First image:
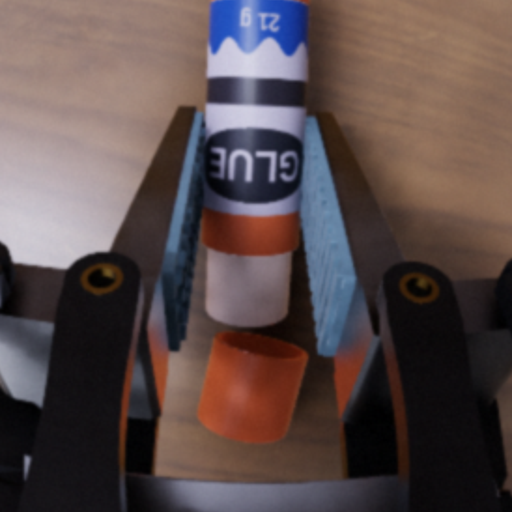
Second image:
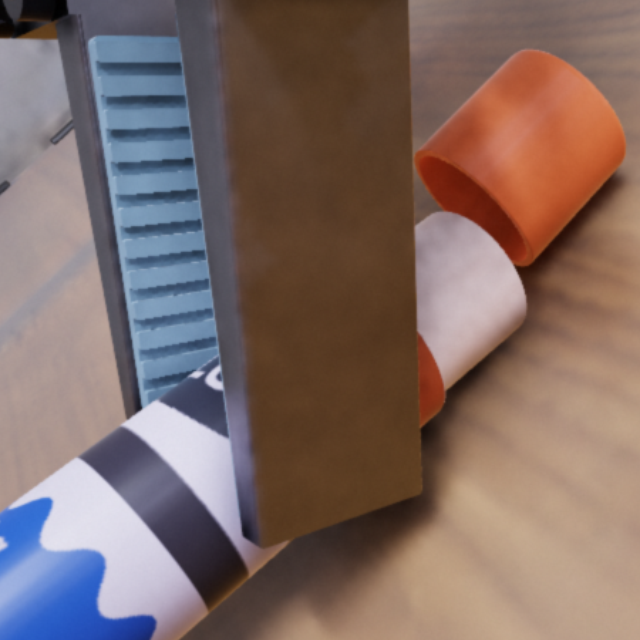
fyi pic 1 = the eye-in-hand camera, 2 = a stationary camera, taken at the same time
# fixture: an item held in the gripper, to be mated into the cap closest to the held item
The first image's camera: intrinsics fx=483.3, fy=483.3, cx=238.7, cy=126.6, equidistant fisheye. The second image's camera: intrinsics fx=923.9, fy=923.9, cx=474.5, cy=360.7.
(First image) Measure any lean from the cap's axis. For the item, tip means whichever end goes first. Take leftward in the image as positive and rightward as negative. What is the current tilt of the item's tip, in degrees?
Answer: -9°
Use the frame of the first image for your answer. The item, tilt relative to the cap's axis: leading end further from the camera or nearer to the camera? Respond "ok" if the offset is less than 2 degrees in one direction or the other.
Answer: Further
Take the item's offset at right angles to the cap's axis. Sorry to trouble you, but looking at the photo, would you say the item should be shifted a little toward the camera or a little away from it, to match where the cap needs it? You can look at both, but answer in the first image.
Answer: toward
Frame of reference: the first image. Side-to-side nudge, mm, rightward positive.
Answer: 6.2 mm
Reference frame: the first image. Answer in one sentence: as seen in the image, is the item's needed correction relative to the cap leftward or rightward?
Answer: Its needed correction is rightward.
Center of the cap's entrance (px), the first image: (261, 345)
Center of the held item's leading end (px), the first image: (246, 309)
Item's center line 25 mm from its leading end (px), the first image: (250, 224)
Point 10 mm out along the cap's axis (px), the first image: (269, 310)
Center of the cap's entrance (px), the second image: (472, 210)
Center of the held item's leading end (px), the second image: (472, 273)
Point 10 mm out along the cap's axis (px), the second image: (431, 253)
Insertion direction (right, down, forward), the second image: [0.66, -0.73, 0.18]
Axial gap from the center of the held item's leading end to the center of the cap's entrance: 0.0083 m
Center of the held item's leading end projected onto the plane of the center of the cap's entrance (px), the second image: (506, 236)
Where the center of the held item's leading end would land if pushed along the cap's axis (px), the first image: (240, 337)
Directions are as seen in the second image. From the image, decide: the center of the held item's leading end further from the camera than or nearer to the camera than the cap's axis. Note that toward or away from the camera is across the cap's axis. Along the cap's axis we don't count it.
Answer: Nearer
